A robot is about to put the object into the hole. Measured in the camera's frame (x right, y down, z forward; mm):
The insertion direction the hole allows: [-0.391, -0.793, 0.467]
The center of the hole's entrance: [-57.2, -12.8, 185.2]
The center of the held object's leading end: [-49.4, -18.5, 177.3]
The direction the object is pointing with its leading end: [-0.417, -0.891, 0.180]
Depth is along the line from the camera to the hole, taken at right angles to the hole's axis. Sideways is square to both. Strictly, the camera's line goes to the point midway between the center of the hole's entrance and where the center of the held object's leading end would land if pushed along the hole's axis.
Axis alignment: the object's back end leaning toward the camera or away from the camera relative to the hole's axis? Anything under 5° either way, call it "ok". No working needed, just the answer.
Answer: away

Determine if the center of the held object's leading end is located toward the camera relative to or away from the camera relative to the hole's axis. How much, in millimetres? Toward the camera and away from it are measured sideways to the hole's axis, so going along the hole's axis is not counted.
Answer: toward, 10.0 mm

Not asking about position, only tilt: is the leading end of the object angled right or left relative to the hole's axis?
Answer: left

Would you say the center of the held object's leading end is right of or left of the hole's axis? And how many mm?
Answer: right, 7.0 mm
